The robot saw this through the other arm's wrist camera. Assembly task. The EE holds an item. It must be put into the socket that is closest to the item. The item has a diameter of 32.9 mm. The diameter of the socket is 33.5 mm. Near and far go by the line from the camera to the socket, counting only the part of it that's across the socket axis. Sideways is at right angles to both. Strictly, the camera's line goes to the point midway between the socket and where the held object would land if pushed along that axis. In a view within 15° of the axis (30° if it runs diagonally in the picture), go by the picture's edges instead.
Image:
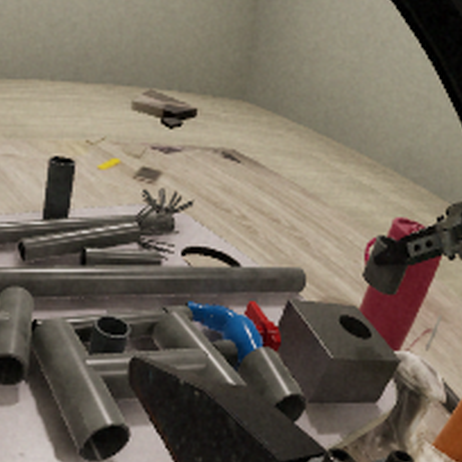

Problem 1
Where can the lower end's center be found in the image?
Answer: (379, 283)

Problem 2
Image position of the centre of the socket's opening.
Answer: (355, 326)

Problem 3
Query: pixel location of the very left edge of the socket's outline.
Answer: (339, 317)

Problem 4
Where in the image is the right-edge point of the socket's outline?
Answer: (371, 336)

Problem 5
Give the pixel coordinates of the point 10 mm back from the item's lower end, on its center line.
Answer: (384, 272)

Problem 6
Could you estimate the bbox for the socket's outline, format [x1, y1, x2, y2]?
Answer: [338, 315, 371, 339]

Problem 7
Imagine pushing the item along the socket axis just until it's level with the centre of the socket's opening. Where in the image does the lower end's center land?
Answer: (358, 332)

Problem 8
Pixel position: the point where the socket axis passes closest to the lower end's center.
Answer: (376, 278)
